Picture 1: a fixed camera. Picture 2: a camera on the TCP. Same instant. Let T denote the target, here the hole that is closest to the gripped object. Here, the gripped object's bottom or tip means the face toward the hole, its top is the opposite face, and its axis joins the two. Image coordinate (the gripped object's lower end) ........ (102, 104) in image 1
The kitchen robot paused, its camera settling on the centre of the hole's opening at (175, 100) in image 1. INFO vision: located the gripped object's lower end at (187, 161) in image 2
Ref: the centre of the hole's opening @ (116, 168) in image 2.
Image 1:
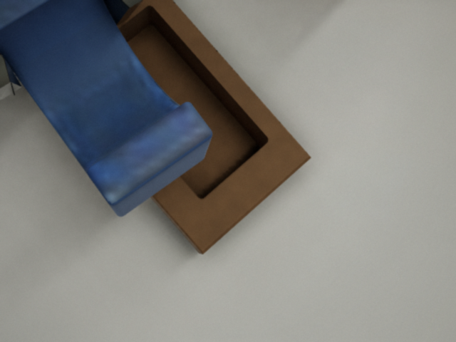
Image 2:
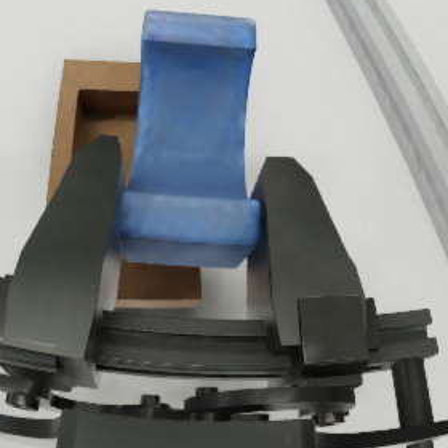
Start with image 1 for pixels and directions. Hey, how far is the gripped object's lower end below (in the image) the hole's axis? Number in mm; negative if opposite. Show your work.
Bottom at (102, 104), hole at (175, 100)
Gap along the axis ≈ 25.1 mm
Pushed straight in, it lands at (110, 122)
Its miss has a component of 22.9 px down in the image
Scale that way ≈ 2.96 px/mm
Offset = 22.9 / 2.96 = 7.7 mm
Answer: 7.7

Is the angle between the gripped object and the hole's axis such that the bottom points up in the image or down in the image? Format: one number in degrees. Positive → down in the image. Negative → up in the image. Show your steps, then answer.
Bottom at (102, 104)
20 mm back along its center line: (93, 80)
If it were straight, that would be at (93, 85)
The difference has a component of 4.5 px up in the image
At about 3.87 px/mm, that's 4.5 / 3.87 = 1.2 mm
Its top leans asin(1.2 / 20) = 3° that way, so its bottom points down in the image
Answer: 3

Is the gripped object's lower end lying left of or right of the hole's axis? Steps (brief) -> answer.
Bottom at (102, 104), hole at (175, 100)
Gap along the axis ≈ 25.1 mm
Pushed straight in, it lands at (110, 122)
Its miss has a component of 64.8 px left
Scale that way ≈ 3.05 px/mm
Offset = 64.8 / 3.05 = 21.2 mm
Answer: left

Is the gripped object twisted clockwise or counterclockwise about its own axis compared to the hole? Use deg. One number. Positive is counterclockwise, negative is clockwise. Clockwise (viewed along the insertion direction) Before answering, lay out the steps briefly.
Across its bottom, its midline runs from (57, 133) to (144, 75)
Matched to the hole, that would run from (60, 136) to (142, 72)
So it's rolled about 5° clockwise
Answer: -5
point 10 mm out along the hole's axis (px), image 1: (175, 93)
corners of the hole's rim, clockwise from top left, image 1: (78, 60), (150, 3), (270, 140), (201, 200)
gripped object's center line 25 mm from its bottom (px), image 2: (194, 122)
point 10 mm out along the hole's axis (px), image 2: (115, 155)
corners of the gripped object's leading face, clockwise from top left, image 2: (145, 68), (240, 75), (238, 269), (123, 261)
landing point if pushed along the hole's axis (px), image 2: (180, 192)

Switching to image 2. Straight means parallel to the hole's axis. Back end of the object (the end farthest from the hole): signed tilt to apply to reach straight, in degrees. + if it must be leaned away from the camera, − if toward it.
3°

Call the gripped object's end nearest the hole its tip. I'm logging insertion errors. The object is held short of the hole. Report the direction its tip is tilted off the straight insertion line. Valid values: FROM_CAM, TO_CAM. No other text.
FROM_CAM
